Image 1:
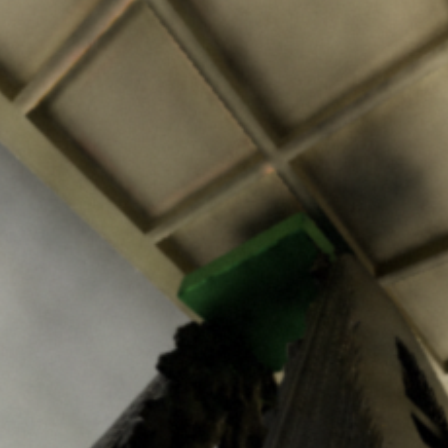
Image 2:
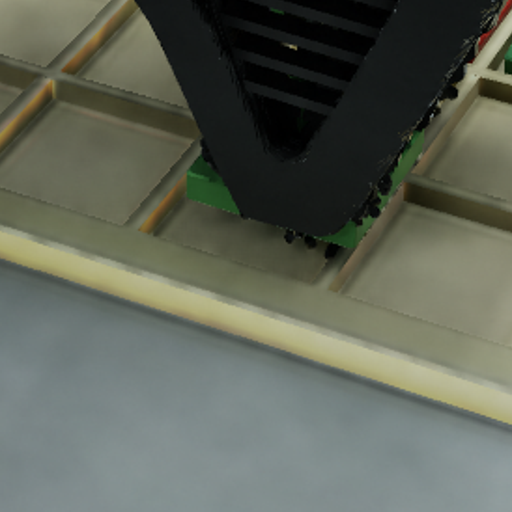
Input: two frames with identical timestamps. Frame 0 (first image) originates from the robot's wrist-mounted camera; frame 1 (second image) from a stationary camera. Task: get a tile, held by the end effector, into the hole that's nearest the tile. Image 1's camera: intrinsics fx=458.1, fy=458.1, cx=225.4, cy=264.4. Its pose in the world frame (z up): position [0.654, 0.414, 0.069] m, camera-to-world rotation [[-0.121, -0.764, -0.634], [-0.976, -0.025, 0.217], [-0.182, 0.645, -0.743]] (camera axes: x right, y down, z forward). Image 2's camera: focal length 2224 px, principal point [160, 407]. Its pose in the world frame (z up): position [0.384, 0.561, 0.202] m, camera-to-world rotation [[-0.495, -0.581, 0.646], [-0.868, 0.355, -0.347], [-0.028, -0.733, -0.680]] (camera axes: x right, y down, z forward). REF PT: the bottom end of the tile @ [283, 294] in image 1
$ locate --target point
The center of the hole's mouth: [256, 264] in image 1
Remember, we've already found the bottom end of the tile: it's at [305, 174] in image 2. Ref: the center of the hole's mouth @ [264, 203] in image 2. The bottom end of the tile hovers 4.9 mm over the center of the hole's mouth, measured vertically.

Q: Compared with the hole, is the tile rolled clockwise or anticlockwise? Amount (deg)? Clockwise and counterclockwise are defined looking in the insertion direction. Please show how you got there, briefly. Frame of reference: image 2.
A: Across its leading end, its midline runs from [223, 149] to [390, 199]
Matched to the hole, that would run from [224, 148] to [389, 200]
So it's rolled about 1° anticlockwise
Answer: 1° anticlockwise
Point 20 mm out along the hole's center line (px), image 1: [238, 350]
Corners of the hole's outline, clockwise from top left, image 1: [152, 243], [274, 169], [364, 285], [243, 333]
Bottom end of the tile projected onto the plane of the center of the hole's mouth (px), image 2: [305, 201]
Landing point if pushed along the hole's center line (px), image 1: [286, 275]
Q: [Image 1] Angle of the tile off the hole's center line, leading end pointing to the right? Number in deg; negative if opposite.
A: -1
